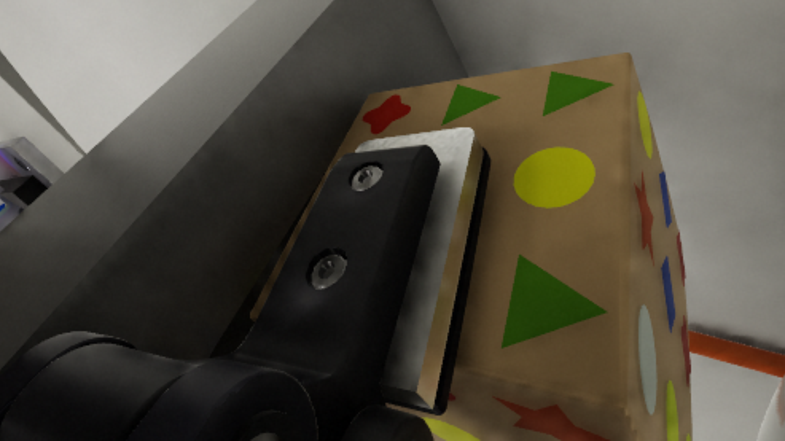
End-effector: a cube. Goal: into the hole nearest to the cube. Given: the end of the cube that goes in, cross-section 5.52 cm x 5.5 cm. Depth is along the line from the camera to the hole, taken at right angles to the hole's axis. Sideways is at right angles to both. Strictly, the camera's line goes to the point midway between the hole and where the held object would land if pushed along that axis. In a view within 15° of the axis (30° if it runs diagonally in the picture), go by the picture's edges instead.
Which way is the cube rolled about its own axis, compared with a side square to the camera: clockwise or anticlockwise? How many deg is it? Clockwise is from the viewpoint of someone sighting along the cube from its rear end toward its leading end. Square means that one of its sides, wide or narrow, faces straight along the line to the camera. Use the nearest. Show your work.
Across its leading end, its midline runs from (325, 389) to (416, 169)
Square to the camera, that would run from (367, 400) to (387, 143)
So it's rolled about 29° clockwise
=> 29 degrees clockwise
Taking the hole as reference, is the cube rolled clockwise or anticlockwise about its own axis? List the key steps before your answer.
Across its leading end, its midline runs from (325, 389) to (416, 169)
Matched to the hole, that would run from (322, 386) to (418, 172)
So it's rolled about 2° anticlockwise
=> anticlockwise
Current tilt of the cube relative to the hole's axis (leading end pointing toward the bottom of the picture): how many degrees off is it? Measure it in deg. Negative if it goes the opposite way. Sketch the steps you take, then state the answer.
Leading end at (378, 261)
50 mm back along its center line: (632, 288)
If it were straight, that would be at (632, 292)
The difference has a component of 3.9 px toward the top of the picture
At about 6.8 px/mm, that's 3.9 / 6.8 = 0.6 mm
Its rear end leans asin(0.6 / 50) = 1° that way, so its leading end points toward the bottom of the picture
=> 1
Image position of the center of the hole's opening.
(368, 302)
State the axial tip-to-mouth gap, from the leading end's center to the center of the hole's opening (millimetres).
1.9
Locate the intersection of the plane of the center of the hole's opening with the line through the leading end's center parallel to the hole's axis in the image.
(371, 260)
